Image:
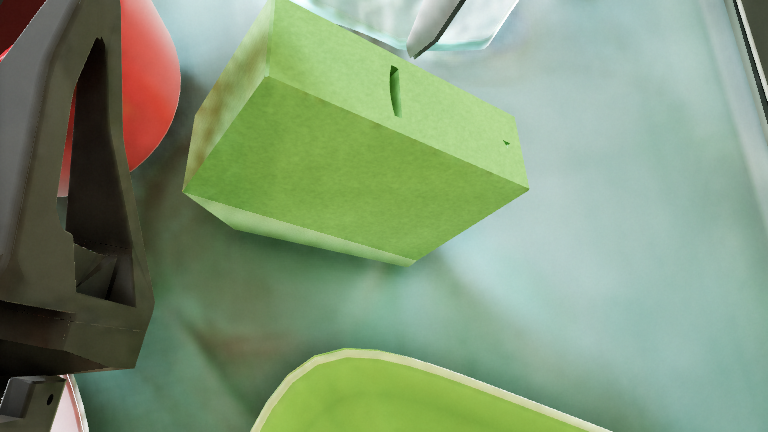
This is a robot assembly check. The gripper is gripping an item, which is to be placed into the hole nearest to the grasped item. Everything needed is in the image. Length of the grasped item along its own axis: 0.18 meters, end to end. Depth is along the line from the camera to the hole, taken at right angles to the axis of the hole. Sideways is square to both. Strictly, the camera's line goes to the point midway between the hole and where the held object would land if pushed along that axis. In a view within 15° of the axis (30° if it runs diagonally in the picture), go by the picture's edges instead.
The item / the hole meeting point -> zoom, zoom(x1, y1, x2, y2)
zoom(300, 0, 470, 170)
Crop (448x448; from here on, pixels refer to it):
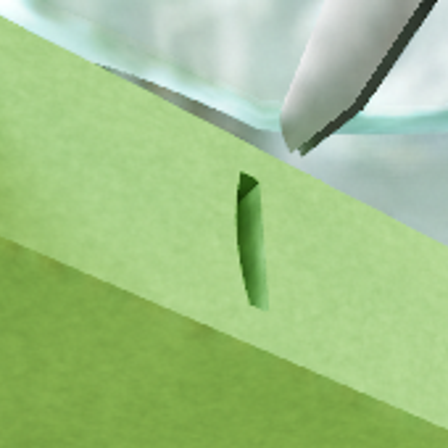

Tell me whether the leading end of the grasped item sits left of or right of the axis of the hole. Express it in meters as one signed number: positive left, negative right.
0.0040

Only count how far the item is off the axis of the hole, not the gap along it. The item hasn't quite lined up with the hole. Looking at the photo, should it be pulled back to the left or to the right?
It should be pulled back to the right.

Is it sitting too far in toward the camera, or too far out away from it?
Too far in toward the camera

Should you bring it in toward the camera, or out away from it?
Out away from it

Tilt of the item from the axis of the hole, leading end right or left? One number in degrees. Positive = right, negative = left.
9

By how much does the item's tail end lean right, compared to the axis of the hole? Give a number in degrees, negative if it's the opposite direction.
-9

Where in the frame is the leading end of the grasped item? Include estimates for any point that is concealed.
x=289, y=129

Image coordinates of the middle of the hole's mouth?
x=250, y=238

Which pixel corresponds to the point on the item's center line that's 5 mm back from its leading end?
x=319, y=81

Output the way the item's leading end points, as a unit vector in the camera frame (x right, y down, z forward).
[-0.44, 0.52, 0.73]

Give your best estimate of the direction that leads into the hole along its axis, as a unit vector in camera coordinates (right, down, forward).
[-0.58, 0.44, 0.68]

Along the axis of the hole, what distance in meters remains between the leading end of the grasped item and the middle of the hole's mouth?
0.0135 m

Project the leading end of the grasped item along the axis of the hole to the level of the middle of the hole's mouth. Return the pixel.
x=193, y=230
